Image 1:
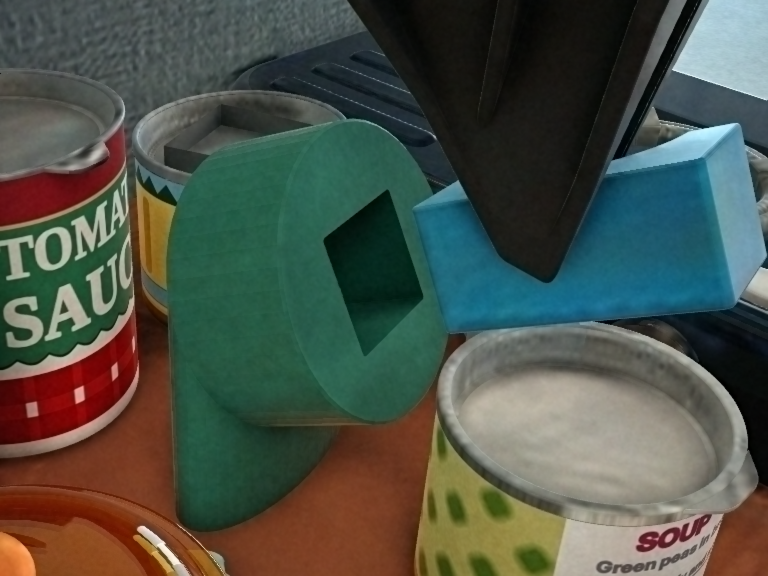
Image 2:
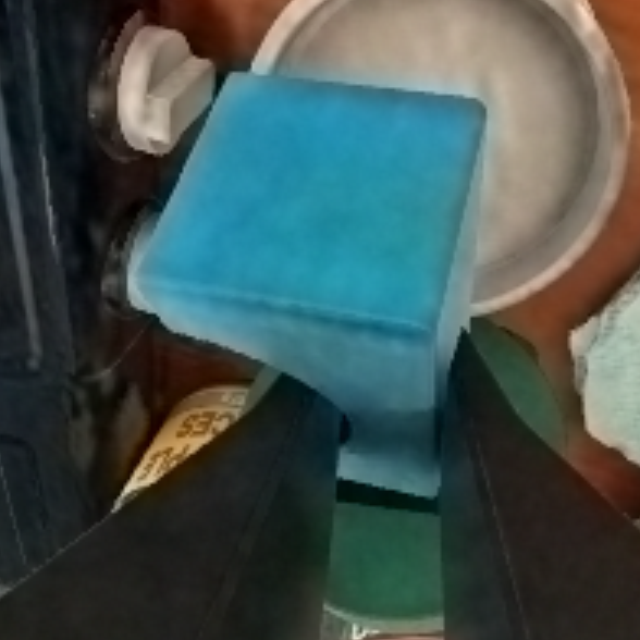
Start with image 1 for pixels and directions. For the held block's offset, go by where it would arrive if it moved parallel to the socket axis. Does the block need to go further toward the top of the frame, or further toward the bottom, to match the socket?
Further toward the bottom
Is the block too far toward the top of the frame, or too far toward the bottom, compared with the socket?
Too far toward the top
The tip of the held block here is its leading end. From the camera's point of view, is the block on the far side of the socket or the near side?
The far side
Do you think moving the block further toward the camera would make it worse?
No
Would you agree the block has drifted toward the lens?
No
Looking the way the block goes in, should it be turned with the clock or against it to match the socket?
Against it
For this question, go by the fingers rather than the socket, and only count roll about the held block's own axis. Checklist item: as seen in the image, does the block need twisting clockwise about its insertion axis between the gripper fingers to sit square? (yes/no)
No
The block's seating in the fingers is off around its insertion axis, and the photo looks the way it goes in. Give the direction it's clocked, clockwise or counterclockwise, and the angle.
clockwise, 11.2°
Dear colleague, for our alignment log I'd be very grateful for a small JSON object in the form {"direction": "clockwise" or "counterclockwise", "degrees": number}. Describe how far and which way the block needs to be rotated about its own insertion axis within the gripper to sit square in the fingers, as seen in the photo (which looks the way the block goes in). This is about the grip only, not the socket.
{"direction": "counterclockwise", "degrees": 11.2}
